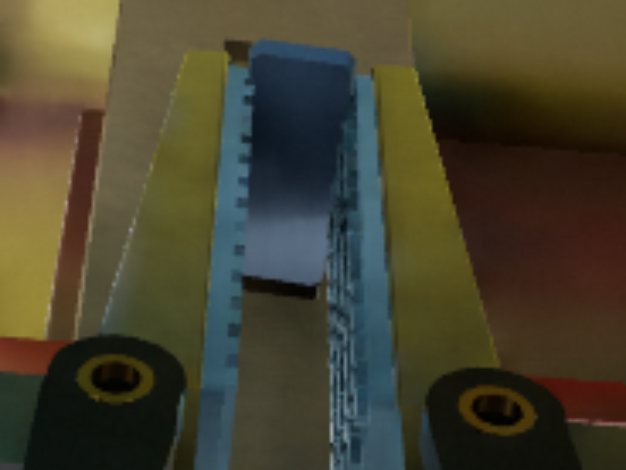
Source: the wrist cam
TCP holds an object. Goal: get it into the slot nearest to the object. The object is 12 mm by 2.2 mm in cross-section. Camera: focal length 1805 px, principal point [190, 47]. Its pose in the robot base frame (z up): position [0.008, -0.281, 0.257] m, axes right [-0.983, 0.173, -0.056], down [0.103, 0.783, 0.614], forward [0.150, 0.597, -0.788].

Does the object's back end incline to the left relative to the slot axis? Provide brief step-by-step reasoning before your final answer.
Leading end at [275, 275]
30 mm back along its center line: [299, 82]
If it were straight, that would be at [318, 87]
The difference has a component of 19.0 px to the left
At about 8.99 px/mm, that's 19.0 / 8.99 = 2.1 mm
Its back end leans asin(2.1 / 30) = 4° that way, so its leading end points to the right
Answer: Yes
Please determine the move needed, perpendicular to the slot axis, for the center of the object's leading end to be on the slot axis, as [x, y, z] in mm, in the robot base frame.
[0.2, -0.1, -6.7]
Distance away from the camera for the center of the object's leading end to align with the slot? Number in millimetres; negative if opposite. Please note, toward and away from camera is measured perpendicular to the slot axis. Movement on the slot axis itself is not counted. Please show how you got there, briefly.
Leading end at [275, 275], slot at [265, 280]
Gap along the axis ≈ 7.7 mm
Pushed straight in, it lands at [265, 319]
Its miss has a component of 37.9 px nearer to the camera
Scale that way ≈ 5.7 px/mm
Offset = 37.9 / 5.7 = 6.6 mm
Answer: 6.6
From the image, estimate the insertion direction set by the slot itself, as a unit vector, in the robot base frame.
[0.30, 0.95, 0.00]
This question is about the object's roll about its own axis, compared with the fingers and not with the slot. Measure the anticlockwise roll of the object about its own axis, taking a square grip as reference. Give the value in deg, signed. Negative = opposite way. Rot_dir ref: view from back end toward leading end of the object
-4
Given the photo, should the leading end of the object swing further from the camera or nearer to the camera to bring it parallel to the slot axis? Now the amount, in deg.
1 deg further
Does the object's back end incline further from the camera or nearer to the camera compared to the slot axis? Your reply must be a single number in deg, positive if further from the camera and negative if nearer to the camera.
1
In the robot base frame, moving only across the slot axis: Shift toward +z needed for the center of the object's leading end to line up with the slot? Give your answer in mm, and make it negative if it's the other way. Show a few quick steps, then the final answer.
Move to the right ≈ -1.1 mm, along [-0.95, 0.30, 0.14]
Move further from the camera ≈ 6.7 mm, along [-0.13, 0.04, -0.99]
z: -1.1 × 0.14 + 6.7 × -0.99 = -6.8 mm
Answer: -6.8
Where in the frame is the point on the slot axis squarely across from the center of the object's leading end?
[274, 236]
